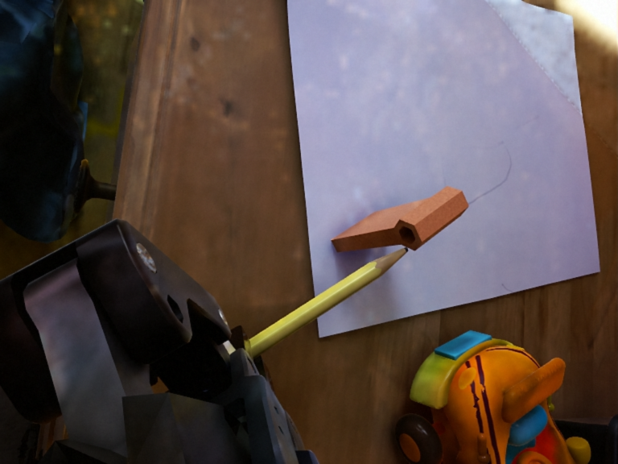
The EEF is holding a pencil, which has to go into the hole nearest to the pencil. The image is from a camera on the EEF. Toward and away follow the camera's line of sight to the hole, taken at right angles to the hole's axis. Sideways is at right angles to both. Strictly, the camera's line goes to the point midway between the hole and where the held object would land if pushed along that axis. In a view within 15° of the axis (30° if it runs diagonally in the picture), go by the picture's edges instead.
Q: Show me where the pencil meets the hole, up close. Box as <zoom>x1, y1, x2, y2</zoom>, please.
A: <zoom>340, 190, 440, 290</zoom>
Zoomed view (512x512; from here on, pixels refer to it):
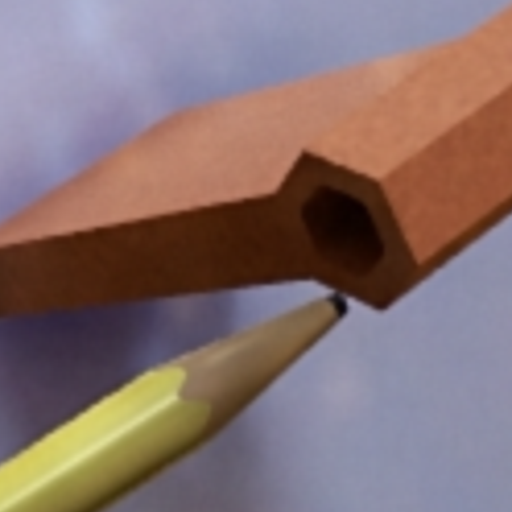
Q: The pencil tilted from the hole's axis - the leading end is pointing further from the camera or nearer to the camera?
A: nearer
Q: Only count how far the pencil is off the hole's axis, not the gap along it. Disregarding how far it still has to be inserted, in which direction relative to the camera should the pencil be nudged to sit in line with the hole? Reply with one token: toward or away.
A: toward
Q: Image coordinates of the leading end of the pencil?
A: [345, 299]
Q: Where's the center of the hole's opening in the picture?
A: [342, 231]
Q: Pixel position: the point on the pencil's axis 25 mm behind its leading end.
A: [94, 461]
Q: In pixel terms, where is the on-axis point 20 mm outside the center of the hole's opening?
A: [176, 351]
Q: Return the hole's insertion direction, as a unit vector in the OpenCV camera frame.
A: [0.75, -0.46, 0.48]
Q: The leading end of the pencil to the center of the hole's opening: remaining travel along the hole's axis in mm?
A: 1.8 mm
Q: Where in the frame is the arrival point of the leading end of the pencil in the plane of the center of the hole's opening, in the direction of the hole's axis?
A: [360, 288]
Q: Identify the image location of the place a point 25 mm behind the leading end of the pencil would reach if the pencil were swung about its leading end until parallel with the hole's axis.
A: [136, 456]
